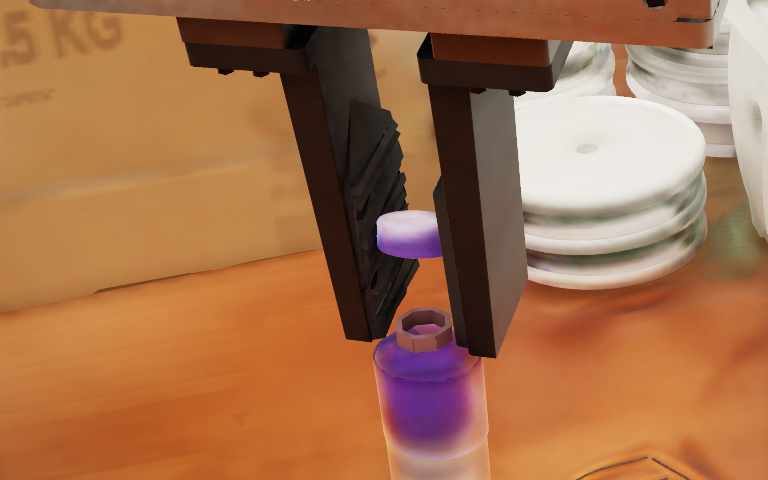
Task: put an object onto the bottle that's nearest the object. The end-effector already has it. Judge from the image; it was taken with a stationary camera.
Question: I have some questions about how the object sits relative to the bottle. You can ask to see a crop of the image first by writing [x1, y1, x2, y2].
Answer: [320, 210, 500, 390]
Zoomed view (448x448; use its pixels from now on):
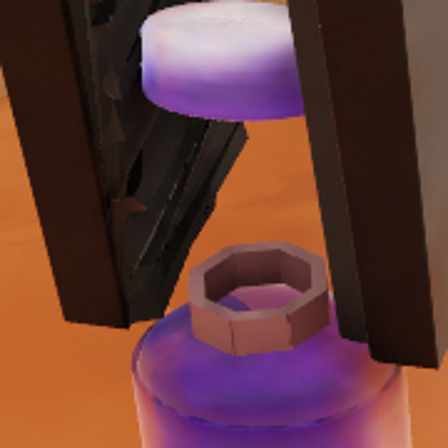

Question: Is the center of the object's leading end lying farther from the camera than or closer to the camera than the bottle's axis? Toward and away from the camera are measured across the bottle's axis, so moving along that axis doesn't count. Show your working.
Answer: Lower end at x=238, y=97, bottle at x=257, y=280
Gap along the axis ≈ 17.5 mm
Pushed straight on, it lands at x=257, y=259
Its miss has a component of 20.7 px farther from the camera
Scale that way ≈ 5.92 px/mm
Offset = 20.7 / 5.92 = 3.5 mm
So: Farther

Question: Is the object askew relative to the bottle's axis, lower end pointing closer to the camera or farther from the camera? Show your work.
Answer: If it were straight, the object would be seen about 59° from end-on
It's seen about 73° from end-on
Its top leans 73 - 59 = 14° farther from the camera, so its lower end points closer to the camera
So: Closer

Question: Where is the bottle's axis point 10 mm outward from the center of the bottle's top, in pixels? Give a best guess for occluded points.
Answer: x=247, y=188

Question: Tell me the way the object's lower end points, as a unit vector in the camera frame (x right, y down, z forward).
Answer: [0.01, 0.96, 0.29]
